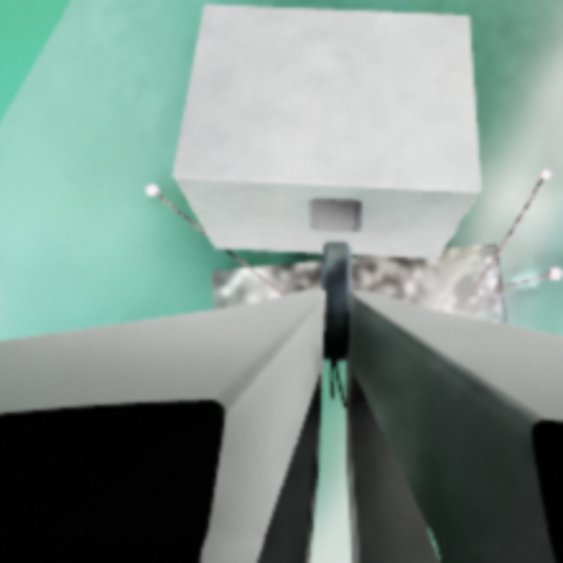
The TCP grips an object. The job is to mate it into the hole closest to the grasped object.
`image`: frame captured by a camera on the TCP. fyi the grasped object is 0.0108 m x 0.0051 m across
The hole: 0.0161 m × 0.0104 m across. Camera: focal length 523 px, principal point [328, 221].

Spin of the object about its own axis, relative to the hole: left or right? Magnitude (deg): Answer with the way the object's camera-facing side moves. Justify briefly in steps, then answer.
Across its leading end, its midline runs from [323, 248] to [350, 249]
Matched to the hole, that would run from [323, 248] to [350, 249]
So it's rolled about 0°
Answer: 0°
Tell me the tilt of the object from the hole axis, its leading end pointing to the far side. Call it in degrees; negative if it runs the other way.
20
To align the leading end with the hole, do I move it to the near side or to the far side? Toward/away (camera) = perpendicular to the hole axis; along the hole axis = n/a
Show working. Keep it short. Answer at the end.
Leading end at [337, 249], hole at [336, 216]
Gap along the axis ≈ 7.3 mm
Pushed straight in, it lands at [338, 212]
Its miss has a component of 3.9 px to the near side
Scale that way ≈ 2.08 px/mm
Offset = 3.9 / 2.08 = 1.9 mm
Answer: far side
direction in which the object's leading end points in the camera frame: [0.03, -0.73, 0.68]
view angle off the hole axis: 67°
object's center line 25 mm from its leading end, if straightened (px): [330, 390]
